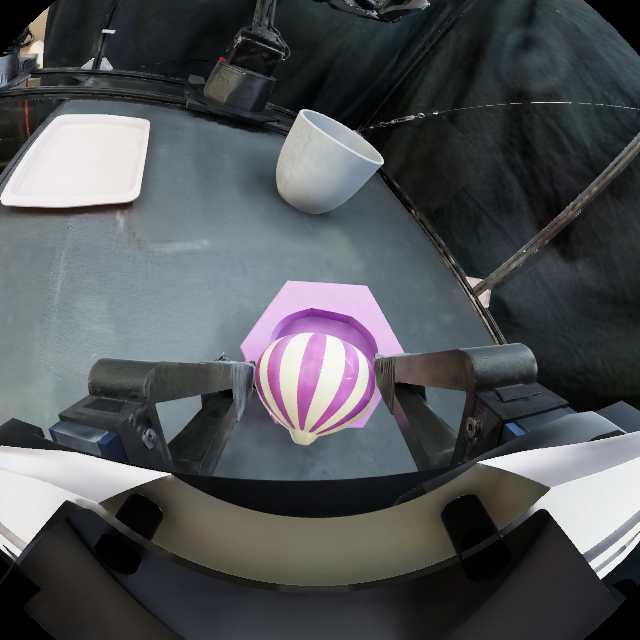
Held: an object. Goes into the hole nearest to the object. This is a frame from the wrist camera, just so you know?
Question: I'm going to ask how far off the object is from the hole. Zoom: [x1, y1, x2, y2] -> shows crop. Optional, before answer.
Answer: [180, 250, 480, 550]
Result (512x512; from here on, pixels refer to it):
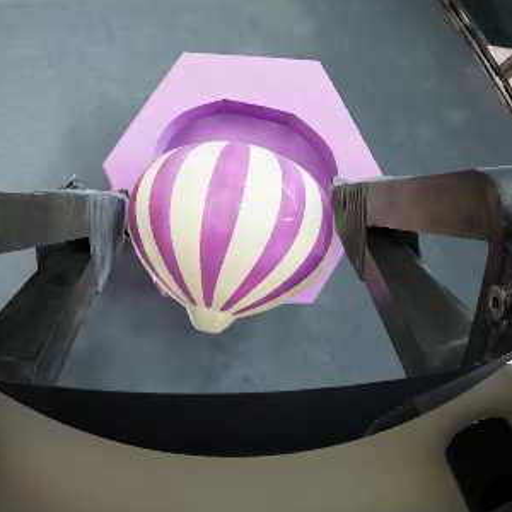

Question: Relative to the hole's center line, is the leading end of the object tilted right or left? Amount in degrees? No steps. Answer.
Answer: right, 1.9°

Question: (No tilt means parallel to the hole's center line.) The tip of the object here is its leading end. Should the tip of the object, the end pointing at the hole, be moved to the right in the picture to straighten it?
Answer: No

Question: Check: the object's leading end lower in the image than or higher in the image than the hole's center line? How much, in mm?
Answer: lower, 19 mm

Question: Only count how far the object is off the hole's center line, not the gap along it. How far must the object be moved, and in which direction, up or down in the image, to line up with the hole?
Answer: 19 mm up

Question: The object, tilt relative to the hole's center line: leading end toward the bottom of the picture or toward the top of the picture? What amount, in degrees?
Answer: down, 17.0°

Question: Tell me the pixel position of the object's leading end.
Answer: (229, 232)

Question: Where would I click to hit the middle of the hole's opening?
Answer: (245, 174)

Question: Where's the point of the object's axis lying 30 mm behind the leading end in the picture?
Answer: (226, 190)

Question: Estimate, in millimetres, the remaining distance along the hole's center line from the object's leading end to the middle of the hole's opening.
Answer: Hard to tell from nearly end-on: roughly 10 to 27 mm. A look from the side would help.

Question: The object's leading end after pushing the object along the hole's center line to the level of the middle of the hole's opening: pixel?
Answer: (228, 233)

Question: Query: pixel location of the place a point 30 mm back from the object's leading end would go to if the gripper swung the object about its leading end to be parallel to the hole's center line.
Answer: (231, 230)

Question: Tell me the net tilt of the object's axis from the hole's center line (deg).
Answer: 17.1°
